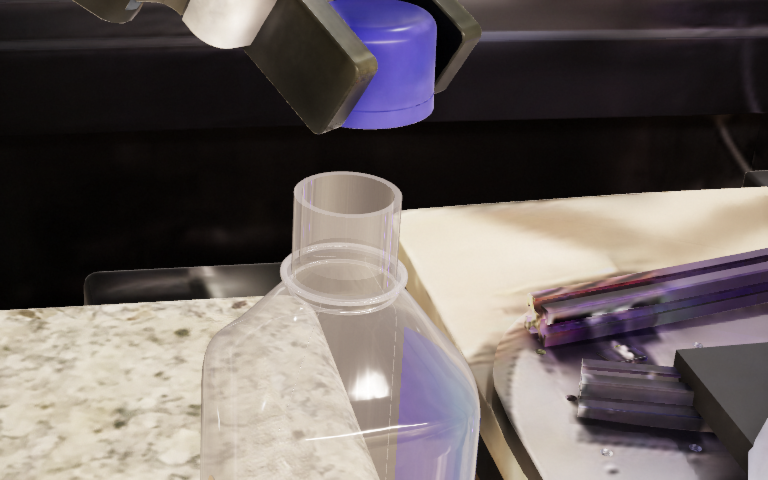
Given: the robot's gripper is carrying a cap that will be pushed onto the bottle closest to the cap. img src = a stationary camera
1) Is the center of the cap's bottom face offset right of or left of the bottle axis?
Right
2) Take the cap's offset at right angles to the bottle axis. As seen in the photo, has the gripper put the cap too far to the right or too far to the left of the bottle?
It has put it too far to the right.
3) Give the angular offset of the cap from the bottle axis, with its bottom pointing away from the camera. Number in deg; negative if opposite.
-3
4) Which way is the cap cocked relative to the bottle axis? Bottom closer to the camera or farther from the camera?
Closer
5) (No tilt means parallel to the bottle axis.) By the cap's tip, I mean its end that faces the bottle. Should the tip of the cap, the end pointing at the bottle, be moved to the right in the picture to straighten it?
No
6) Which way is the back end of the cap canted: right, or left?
It's canted left.
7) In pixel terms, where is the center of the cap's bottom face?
[367, 107]
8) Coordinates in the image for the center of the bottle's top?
[348, 193]
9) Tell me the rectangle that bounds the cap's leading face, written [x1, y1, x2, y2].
[302, 86, 433, 129]
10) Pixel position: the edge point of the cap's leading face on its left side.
[301, 105]
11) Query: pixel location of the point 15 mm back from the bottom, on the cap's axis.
[368, 43]
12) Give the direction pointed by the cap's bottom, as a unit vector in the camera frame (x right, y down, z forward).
[-0.02, 0.91, 0.41]
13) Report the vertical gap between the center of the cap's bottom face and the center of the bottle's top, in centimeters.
2.11
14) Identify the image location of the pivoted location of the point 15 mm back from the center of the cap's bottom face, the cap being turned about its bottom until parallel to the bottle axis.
[371, 44]
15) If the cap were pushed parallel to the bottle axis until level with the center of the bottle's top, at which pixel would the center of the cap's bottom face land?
[362, 191]
